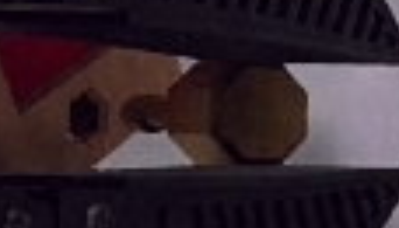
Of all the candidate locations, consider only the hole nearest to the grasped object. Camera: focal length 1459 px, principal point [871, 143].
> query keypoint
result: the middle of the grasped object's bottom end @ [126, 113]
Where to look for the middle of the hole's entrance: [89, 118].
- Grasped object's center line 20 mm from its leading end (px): [199, 113]
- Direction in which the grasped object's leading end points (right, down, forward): [-0.82, -0.01, 0.57]
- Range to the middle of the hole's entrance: 25.9 cm
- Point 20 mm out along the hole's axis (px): [206, 122]
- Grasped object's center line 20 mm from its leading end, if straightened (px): [246, 117]
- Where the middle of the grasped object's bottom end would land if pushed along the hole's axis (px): [80, 112]

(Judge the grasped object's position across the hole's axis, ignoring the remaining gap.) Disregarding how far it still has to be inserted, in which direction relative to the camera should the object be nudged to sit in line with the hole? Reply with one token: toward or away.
away

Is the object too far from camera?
No

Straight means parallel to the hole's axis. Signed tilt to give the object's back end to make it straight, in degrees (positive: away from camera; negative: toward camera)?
+26°

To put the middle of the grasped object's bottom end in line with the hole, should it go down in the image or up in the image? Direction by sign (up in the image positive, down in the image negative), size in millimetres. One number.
-1

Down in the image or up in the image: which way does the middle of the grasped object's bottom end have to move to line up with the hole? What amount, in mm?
1 mm down
